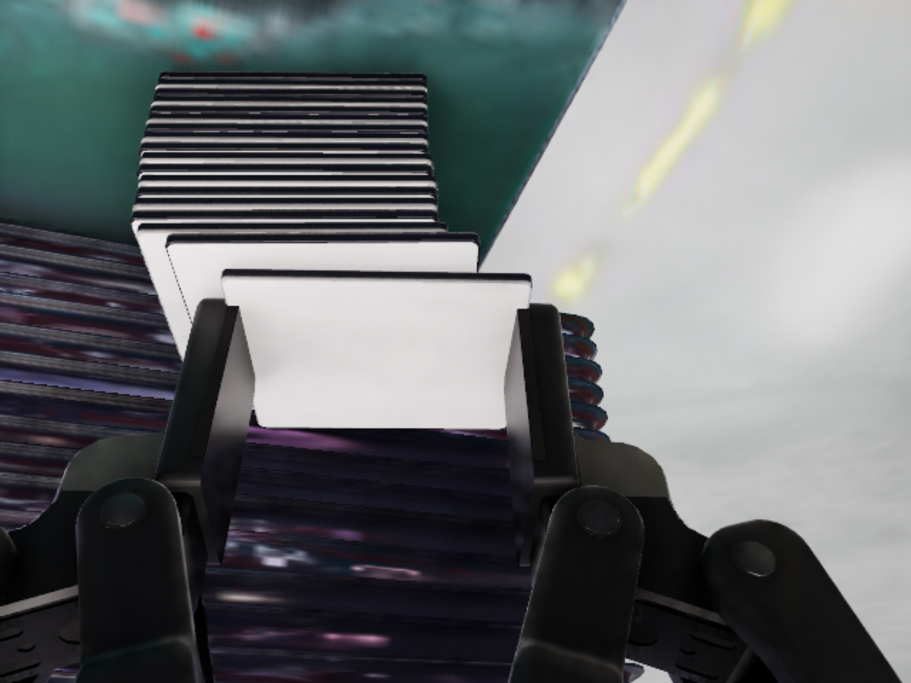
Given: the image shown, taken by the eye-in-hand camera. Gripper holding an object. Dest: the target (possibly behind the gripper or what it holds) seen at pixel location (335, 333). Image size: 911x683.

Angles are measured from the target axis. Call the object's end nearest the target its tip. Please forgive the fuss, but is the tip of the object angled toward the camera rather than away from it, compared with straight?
Yes

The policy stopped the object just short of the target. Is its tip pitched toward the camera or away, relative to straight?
Its tip is pitched toward the camera.

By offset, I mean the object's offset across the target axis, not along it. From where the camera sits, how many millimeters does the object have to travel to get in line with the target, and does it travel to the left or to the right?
8.1 mm, to the left

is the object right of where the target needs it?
yes

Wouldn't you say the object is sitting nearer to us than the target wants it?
No

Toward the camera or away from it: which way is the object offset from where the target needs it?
Away
